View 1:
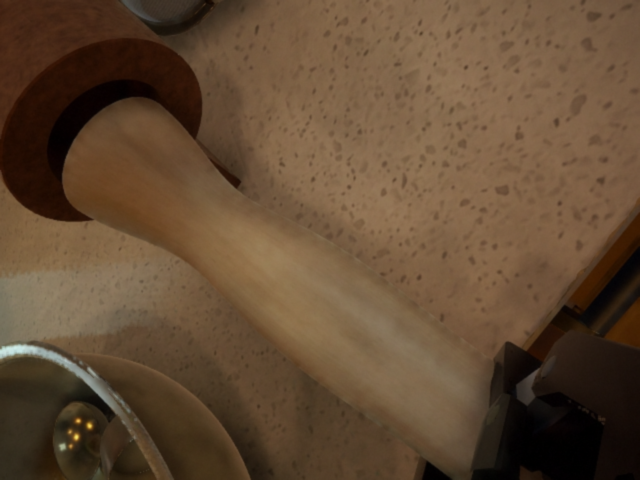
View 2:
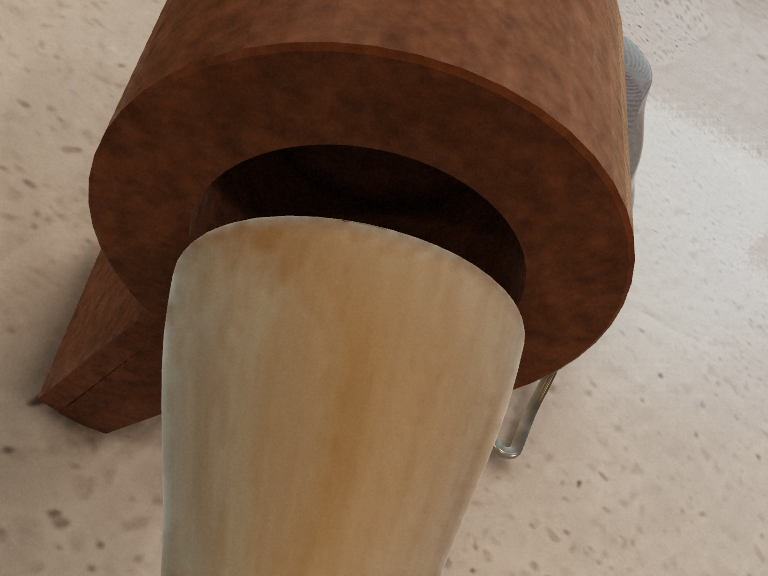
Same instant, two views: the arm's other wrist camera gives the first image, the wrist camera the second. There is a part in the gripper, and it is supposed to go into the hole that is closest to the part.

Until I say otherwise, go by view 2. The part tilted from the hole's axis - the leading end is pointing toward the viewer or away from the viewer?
Toward
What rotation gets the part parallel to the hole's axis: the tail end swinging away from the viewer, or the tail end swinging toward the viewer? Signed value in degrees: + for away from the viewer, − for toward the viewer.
-12
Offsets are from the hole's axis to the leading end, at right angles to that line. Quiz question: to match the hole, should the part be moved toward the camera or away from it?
Away from it
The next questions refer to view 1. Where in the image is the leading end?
x=114, y=153
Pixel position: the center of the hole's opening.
x=113, y=139
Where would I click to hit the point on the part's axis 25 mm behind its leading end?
x=166, y=191
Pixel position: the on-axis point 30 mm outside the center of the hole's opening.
x=160, y=190
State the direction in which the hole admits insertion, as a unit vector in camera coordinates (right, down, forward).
[-0.66, -0.63, 0.40]
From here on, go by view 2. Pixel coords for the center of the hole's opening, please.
x=355, y=268
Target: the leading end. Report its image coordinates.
x=351, y=292
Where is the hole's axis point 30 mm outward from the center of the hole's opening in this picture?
x=319, y=461
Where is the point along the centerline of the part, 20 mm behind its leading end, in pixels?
x=322, y=438
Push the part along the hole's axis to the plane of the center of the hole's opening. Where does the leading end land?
x=359, y=252
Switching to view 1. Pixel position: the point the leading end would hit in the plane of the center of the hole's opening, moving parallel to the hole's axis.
x=103, y=141
